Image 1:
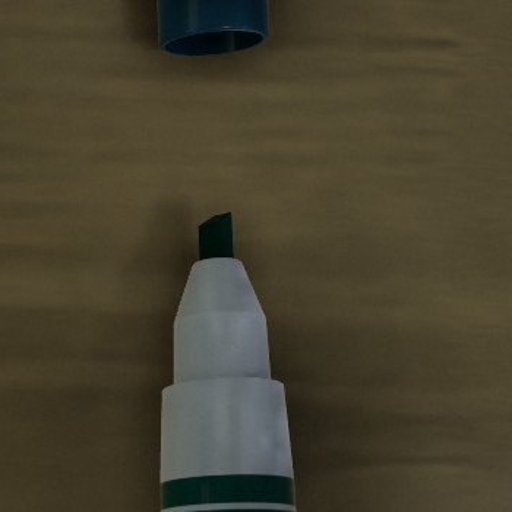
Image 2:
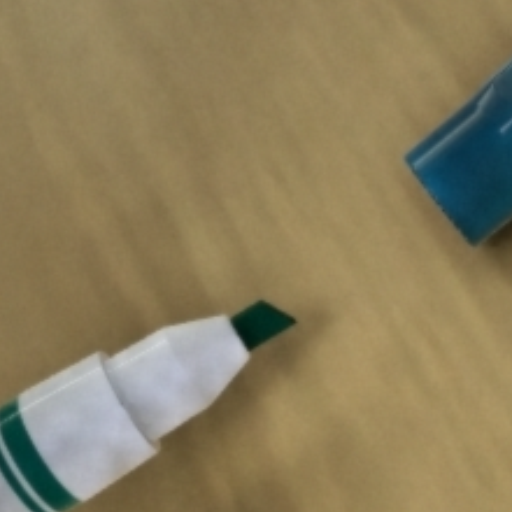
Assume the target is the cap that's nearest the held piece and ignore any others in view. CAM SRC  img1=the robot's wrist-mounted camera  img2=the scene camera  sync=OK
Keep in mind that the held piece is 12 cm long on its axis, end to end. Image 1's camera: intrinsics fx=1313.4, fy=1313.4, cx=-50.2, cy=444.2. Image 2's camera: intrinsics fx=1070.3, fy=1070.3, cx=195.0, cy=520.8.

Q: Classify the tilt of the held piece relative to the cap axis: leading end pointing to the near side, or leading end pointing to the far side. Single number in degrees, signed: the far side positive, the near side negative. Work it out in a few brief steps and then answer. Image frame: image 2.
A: If it were straight, the held piece would be seen about 98° from end-on
It's seen about 90° from end-on
Its rear end leans 98 - 90 = 8° to the near side, so its leading end points to the far side
Final answer: +8

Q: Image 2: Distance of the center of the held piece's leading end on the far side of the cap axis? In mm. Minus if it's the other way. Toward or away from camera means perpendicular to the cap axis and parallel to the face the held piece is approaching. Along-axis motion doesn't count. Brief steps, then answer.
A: Image 2: leading end at (290, 311), cap at (437, 203)
Image 1: leading end at (217, 211), cap at (213, 43)
Let g be the gap along the axis, d the offset away from image 2's camera, and s the offset downward in image 2
s ≈ -1.4 mm
In image 2 it looks 22.7 mm out along the axis: 1.0 g + 0.02 d = 22.7
In image 1 it looks -0.3 mm across the axis (right is positive): -0.75 d + 0.67 s = -0.3
Solving: g = 22.7 mm, d = -0.9 mm
Final answer: -0.9

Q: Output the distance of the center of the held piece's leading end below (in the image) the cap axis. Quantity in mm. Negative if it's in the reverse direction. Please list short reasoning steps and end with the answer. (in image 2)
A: Leading end at (290, 311), cap at (437, 203)
Gap along the axis ≈ 22.7 mm
Pushed straight in, it lands at (431, 194)
Its miss has a component of 11.1 px toward the top of the picture
Scale that way ≈ 8.0 px/mm
Offset = 11.1 / 8.0 = 1.4 mm
Final answer: -1.4

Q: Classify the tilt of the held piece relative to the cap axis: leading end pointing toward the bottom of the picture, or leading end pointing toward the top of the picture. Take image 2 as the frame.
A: down
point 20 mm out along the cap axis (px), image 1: (219, 192)
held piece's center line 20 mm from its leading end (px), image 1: (223, 356)
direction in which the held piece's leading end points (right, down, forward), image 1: [-0.01, -0.99, 0.15]
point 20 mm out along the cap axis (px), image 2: (313, 306)
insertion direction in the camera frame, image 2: [0.75, -0.58, -0.33]
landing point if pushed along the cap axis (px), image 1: (211, 40)
